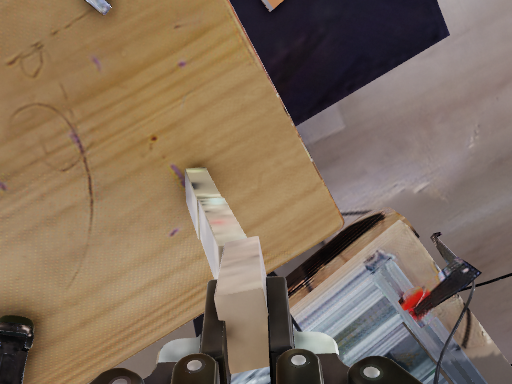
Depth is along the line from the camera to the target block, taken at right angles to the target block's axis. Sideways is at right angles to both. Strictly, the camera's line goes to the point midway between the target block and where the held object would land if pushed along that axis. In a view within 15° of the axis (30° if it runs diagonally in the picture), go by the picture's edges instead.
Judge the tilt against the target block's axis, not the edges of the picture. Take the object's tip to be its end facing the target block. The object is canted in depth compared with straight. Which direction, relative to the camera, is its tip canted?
Away from the camera

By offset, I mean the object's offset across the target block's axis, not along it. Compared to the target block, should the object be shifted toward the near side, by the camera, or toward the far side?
Toward the far side, 4 mm.

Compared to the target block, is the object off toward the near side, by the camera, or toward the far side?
Toward the near side, 4 mm.

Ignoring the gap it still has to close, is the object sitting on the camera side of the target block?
Yes

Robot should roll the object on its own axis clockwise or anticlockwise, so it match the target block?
clockwise

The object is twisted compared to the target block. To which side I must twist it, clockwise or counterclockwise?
Clockwise

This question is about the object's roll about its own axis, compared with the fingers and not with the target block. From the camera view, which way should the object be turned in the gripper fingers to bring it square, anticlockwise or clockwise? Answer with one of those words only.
clockwise

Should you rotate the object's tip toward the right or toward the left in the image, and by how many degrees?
Toward the left, 6°

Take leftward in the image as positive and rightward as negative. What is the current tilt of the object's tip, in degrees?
-6°

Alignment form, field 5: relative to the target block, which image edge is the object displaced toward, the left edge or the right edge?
Right edge
